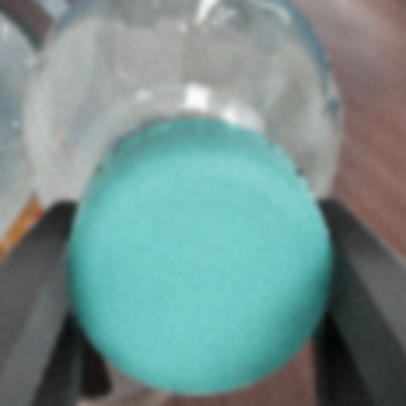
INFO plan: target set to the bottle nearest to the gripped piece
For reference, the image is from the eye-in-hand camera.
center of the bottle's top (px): [179, 193]
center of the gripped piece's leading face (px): [196, 236]
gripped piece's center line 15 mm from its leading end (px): [200, 277]
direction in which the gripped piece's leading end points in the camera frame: [0.01, -0.08, 1.00]
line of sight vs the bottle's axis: 16°
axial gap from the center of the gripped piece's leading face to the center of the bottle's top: 15.0 mm
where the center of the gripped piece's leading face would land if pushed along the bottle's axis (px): [195, 203]
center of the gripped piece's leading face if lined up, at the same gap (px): [178, 225]
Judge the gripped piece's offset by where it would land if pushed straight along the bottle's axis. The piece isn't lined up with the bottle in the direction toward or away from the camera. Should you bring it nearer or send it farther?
Nearer
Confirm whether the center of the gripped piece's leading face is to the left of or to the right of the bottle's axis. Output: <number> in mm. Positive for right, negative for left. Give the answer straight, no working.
2.3
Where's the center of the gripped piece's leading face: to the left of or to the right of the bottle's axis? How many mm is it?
right, 2.3 mm
